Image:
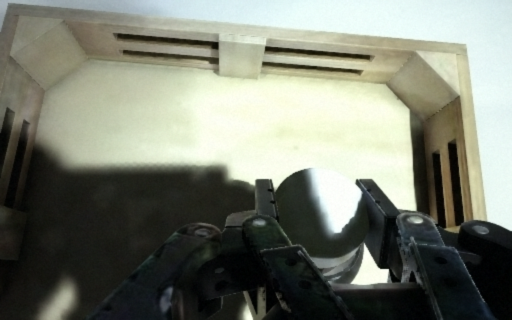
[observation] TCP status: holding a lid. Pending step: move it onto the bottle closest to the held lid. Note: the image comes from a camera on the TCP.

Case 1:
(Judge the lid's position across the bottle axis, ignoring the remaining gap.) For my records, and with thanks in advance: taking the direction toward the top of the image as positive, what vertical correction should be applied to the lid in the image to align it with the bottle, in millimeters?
-6.8 mm

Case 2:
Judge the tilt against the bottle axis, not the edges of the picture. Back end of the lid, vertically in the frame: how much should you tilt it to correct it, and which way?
15°, down

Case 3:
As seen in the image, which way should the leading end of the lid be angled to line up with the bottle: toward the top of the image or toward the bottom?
top

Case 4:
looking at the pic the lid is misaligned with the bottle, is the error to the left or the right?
to the left
